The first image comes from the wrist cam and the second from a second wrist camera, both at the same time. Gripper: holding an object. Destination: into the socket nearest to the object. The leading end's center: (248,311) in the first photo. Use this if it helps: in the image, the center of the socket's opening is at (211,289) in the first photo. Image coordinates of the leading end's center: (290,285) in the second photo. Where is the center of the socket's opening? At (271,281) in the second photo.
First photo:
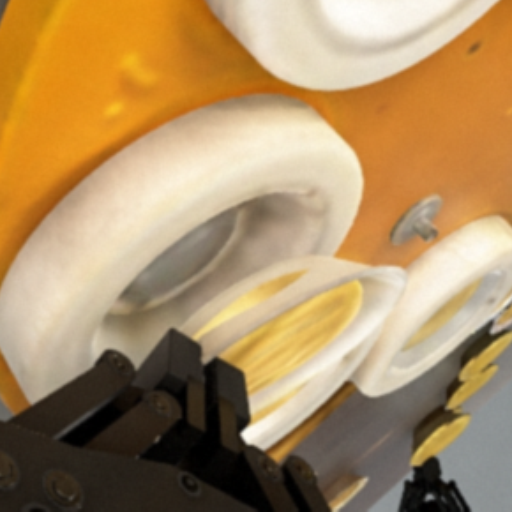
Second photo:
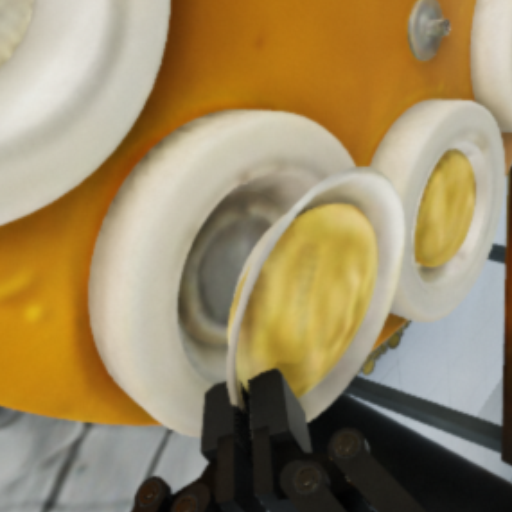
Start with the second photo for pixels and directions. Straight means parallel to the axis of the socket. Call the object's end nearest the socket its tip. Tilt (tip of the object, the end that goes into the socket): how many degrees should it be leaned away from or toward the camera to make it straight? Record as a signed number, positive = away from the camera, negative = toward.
6°
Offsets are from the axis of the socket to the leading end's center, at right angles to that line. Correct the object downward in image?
Yes
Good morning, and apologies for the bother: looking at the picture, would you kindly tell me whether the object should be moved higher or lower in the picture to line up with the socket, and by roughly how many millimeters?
Lower, by 1.1 mm
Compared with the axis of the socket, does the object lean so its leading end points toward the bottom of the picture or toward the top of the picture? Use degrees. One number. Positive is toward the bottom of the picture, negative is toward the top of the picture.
-4
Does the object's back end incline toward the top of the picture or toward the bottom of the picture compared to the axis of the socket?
Down
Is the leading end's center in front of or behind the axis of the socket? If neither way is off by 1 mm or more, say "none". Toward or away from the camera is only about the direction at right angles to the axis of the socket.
In front
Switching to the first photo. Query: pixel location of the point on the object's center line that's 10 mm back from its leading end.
(269,345)
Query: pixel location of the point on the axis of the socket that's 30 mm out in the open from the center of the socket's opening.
(279,383)
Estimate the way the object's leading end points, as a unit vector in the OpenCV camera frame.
[-0.49, -0.73, 0.48]
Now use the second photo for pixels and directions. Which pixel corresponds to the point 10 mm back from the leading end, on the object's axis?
(318,299)
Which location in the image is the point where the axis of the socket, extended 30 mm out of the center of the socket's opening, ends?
(350,313)
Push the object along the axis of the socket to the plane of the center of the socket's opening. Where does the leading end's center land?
(259,273)
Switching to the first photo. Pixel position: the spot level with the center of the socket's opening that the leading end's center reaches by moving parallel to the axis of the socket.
(220,273)
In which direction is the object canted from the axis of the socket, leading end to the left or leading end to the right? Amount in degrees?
6° right
